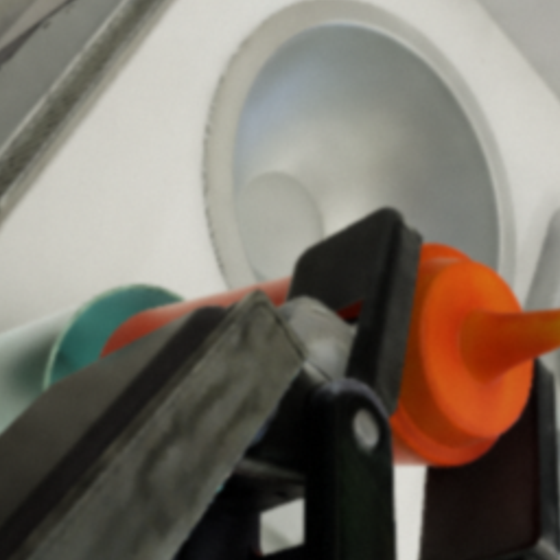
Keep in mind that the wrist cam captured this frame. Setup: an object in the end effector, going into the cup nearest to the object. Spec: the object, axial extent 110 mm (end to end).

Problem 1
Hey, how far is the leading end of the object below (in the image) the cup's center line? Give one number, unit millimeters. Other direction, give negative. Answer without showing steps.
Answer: -0.5
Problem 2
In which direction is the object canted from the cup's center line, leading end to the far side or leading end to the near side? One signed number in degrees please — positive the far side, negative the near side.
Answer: -1
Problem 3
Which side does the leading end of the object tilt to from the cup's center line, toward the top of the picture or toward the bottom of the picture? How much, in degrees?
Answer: 1 degree down
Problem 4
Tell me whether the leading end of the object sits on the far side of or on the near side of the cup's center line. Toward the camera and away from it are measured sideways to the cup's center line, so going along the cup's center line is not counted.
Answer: far side
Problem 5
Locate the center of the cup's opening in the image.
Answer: (143,390)
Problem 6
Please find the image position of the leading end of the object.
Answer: (161,386)
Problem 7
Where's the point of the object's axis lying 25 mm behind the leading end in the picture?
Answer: (228,378)
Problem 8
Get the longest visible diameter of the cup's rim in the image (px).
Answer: 209
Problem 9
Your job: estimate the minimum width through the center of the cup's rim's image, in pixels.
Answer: 176
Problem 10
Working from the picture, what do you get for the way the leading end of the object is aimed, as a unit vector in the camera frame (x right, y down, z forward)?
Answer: [-0.67, 0.25, 0.70]
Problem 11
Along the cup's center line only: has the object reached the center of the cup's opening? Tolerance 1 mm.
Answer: no
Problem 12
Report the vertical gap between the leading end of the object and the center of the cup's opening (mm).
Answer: 4.1
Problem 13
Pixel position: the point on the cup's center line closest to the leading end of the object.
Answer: (153,389)
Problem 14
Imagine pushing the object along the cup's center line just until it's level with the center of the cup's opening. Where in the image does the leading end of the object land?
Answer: (151,387)
